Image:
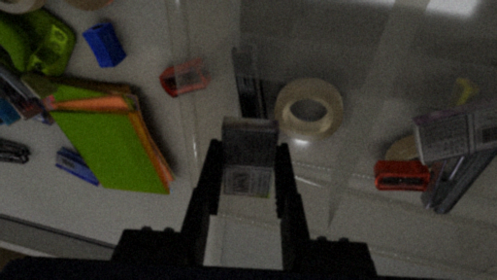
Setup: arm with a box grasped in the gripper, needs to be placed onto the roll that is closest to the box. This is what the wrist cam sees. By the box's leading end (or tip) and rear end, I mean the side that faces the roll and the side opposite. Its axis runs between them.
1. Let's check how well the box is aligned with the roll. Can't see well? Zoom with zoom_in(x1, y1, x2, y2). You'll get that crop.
zoom_in(140, 0, 400, 260)
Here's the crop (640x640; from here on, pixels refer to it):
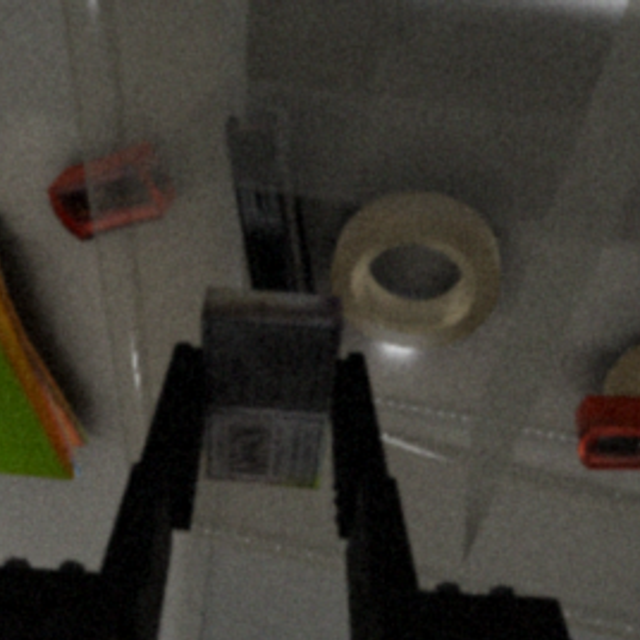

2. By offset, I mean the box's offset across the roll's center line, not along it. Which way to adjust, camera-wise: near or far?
Far.

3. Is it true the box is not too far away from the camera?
Yes

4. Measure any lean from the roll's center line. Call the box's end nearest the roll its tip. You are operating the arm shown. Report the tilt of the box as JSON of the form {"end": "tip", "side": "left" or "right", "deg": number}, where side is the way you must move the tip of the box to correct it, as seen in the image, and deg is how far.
{"end": "tip", "side": "right", "deg": 9}

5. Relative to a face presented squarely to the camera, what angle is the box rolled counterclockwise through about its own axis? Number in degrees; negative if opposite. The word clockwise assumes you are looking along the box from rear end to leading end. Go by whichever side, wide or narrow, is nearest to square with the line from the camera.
1
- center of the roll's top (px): [412, 287]
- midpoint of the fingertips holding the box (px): [268, 376]
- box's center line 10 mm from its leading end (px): [265, 410]
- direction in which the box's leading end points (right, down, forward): [0.07, -0.64, 0.77]
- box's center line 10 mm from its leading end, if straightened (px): [258, 411]
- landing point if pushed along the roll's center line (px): [305, 260]
